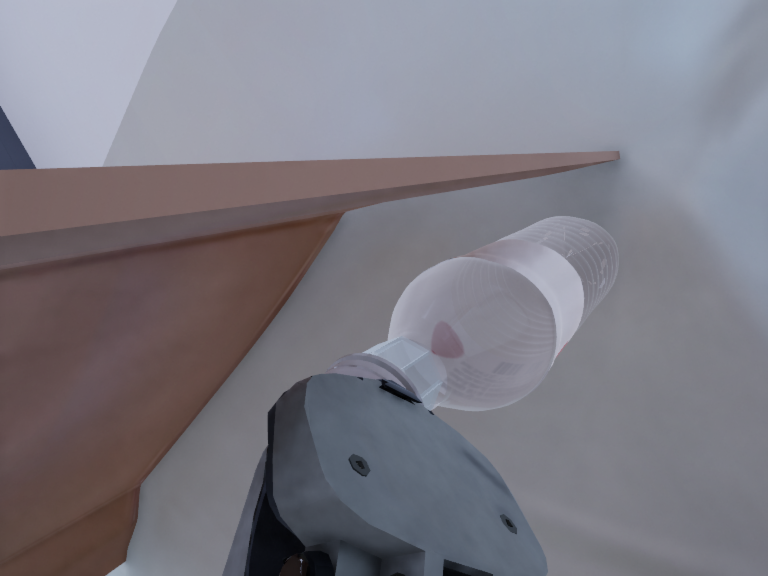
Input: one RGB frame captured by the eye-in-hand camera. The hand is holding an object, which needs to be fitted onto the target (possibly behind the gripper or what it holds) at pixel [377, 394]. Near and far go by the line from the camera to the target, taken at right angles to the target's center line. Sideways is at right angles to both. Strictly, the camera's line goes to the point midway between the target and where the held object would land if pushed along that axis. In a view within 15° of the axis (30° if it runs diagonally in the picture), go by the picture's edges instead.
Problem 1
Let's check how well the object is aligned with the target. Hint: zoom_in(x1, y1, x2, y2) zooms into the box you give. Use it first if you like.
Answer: zoom_in(300, 300, 500, 500)
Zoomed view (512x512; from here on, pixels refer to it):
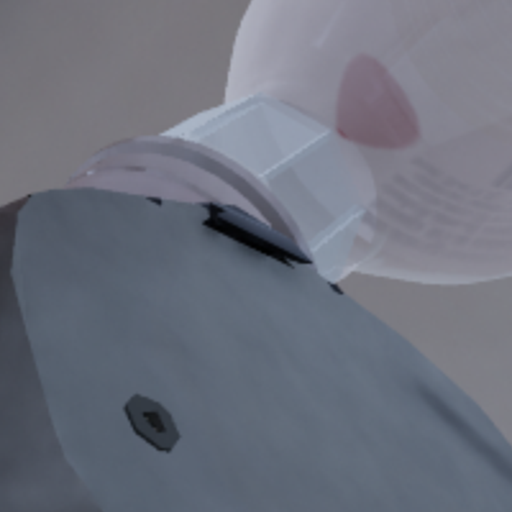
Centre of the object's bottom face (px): (184, 271)
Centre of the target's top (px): (198, 241)
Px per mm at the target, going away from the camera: 6.4
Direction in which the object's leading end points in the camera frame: [0.45, -0.30, 0.84]
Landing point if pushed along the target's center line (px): (219, 247)
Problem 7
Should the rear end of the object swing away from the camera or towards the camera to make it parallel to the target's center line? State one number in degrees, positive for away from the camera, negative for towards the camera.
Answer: 1
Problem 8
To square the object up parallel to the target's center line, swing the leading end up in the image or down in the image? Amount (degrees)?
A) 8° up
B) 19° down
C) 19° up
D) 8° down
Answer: D
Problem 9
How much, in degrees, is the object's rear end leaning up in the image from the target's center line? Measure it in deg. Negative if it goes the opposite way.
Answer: -8
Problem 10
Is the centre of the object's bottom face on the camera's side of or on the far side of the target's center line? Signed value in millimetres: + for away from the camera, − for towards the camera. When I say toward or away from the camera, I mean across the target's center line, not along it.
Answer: -2.1
